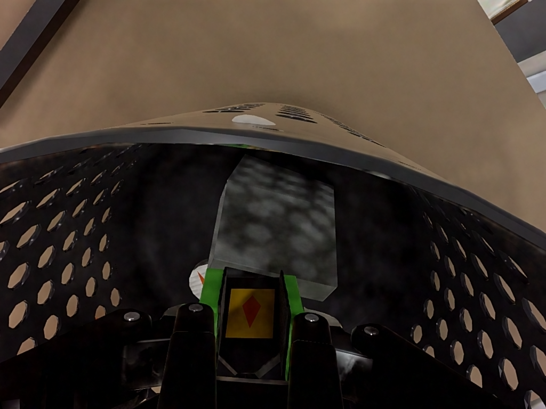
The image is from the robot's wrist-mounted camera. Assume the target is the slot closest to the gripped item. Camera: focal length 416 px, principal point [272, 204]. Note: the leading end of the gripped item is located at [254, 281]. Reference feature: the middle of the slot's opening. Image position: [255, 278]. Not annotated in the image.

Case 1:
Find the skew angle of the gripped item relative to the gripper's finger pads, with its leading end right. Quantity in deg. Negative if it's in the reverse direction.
0

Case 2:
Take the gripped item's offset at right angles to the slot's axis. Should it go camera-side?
No.

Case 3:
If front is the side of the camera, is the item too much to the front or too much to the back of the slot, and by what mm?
Too much to the front, 14 mm.

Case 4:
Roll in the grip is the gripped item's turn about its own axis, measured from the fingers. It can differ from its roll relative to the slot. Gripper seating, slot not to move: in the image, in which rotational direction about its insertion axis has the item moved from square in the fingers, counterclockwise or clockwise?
Counterclockwise

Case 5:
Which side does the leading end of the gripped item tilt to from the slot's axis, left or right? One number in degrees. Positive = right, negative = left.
-1

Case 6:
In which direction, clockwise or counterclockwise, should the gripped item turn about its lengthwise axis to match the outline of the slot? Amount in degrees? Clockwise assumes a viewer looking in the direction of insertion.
clockwise, 22°

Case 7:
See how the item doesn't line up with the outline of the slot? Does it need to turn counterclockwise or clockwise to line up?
clockwise
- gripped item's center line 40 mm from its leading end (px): [247, 372]
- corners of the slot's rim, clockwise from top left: [226, 266], [290, 281], [283, 289], [221, 275]
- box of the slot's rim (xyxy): [221, 266, 290, 289]
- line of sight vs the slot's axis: 61°
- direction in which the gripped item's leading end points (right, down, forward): [0.04, -0.76, 0.65]
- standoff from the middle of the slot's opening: 10 mm
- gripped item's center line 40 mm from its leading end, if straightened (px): [245, 372]
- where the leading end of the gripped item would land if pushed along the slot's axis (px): [256, 263]
